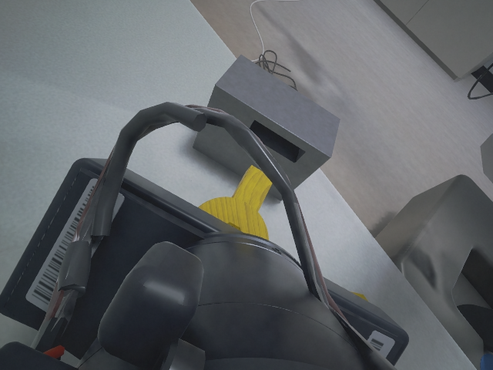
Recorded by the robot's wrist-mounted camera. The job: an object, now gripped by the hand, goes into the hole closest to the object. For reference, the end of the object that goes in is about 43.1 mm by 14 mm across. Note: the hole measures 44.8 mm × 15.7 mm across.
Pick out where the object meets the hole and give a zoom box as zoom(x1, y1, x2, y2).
zoom(200, 60, 390, 250)
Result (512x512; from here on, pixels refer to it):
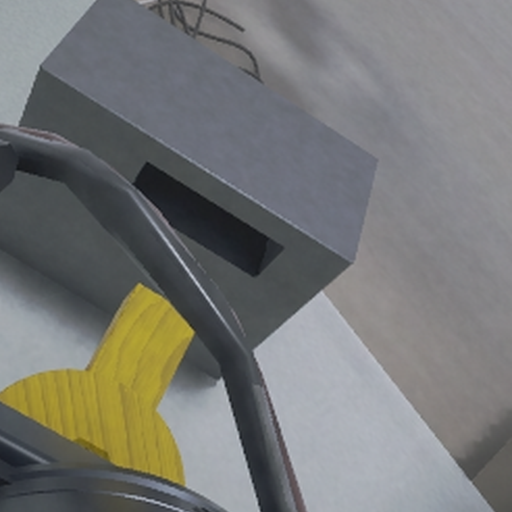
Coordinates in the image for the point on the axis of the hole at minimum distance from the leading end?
(165, 305)
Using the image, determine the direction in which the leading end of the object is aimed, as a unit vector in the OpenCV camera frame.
[0.45, -0.82, 0.36]
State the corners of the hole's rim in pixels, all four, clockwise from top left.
(146, 160), (285, 247), (255, 278), (123, 197)
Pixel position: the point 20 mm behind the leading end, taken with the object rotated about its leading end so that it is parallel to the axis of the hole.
(134, 368)
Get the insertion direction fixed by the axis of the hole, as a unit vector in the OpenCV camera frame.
[0.35, -0.72, 0.60]
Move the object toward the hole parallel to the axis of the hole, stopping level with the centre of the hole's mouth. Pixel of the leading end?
(199, 227)
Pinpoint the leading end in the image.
(161, 309)
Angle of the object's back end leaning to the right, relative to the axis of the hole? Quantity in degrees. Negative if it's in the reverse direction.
-3.0
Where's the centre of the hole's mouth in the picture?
(203, 222)
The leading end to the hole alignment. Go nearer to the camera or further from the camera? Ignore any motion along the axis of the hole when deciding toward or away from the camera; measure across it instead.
nearer
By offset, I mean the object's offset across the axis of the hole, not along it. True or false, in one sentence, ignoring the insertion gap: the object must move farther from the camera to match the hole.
False, it must not move farther from the camera.
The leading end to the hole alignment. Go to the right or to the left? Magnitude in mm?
0.5 mm right
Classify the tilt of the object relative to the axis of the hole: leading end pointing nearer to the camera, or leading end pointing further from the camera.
nearer
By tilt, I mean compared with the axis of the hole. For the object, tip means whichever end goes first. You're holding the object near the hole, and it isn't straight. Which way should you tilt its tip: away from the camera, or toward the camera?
away
